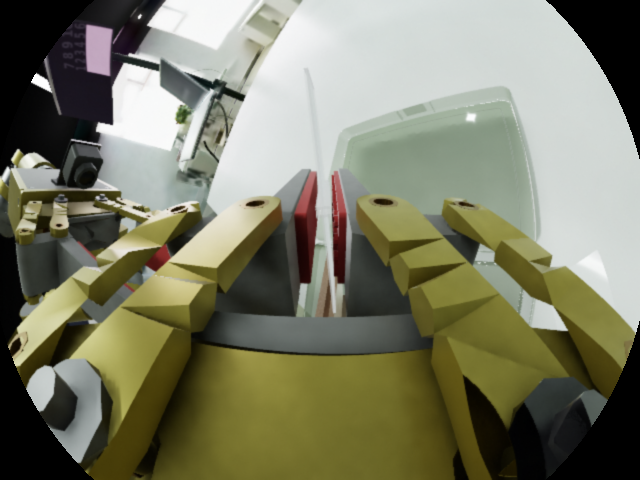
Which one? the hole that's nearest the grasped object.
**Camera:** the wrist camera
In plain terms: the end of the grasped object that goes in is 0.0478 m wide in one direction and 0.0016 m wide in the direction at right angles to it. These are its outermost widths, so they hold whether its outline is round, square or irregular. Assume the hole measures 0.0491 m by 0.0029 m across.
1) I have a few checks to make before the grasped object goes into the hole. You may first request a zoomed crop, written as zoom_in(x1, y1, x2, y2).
zoom_in(130, 10, 510, 390)
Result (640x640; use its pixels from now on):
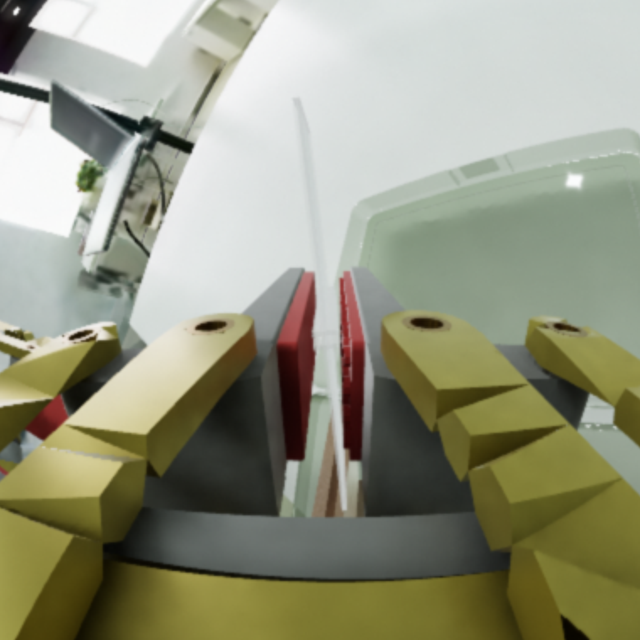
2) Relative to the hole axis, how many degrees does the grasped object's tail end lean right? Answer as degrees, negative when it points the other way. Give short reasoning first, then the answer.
Leading end at x=343, y=464
50 mm back along its center line: x=328, y=329
If it were straight, that would be at x=331, y=328
The difference has a component of 2.8 px left
At about 3.4 px/mm, that's 2.8 / 3.4 = 0.8 mm
Its tail end leans asin(0.8 / 50) = 1° that way, so its leading end points right
So: -1
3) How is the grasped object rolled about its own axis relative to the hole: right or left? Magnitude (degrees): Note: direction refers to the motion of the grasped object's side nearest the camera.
5° right
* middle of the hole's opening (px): x=335, y=470
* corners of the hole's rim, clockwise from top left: x=337, y=432, x=344, y=432, x=333, y=521, x=324, y=521
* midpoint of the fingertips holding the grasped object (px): x=327, y=309
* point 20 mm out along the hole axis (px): x=331, y=423
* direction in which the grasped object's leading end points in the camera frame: [0.11, 0.88, 0.46]
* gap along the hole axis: 1.4 mm
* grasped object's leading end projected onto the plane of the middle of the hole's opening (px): x=343, y=467
